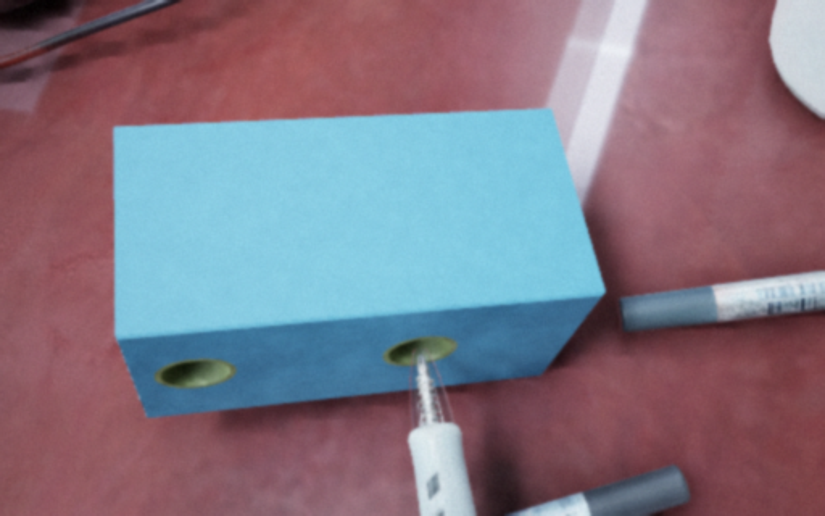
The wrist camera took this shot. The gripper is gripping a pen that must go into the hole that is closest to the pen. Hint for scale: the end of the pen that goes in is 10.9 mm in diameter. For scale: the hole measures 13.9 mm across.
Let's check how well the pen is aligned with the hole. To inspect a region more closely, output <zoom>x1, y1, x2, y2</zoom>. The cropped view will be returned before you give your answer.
<zoom>290, 240, 550, 500</zoom>
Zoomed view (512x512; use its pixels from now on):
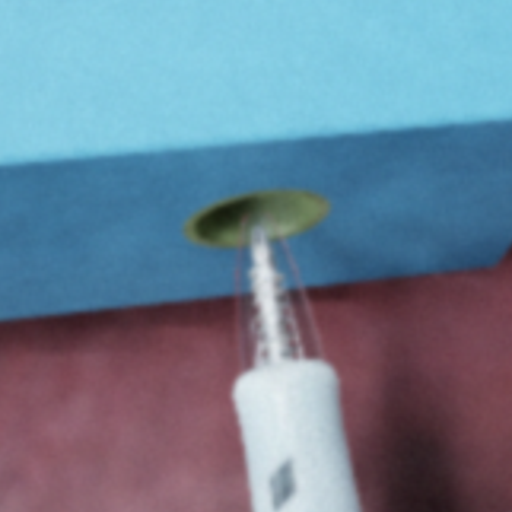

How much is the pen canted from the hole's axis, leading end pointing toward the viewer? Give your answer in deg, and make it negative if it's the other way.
2

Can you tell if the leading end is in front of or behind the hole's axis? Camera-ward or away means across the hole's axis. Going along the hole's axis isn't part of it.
In front

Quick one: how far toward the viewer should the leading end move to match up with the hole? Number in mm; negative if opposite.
-4.6

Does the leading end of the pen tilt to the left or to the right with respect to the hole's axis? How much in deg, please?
0°

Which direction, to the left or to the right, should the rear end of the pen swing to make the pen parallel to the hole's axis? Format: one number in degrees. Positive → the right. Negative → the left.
0

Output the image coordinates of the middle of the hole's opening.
[256, 219]

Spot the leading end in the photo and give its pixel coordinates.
[256, 215]

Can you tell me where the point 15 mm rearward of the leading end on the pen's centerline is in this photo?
[280, 352]

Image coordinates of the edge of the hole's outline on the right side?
[319, 208]

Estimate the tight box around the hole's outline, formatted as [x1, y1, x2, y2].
[193, 194, 319, 243]

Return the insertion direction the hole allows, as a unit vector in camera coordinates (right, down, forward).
[-0.16, -0.88, 0.45]

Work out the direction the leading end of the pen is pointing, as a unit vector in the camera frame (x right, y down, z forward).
[-0.16, -0.89, 0.42]

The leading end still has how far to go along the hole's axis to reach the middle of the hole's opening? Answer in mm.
1.2 mm

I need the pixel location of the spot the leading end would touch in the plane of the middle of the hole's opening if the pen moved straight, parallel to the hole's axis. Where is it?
[254, 204]
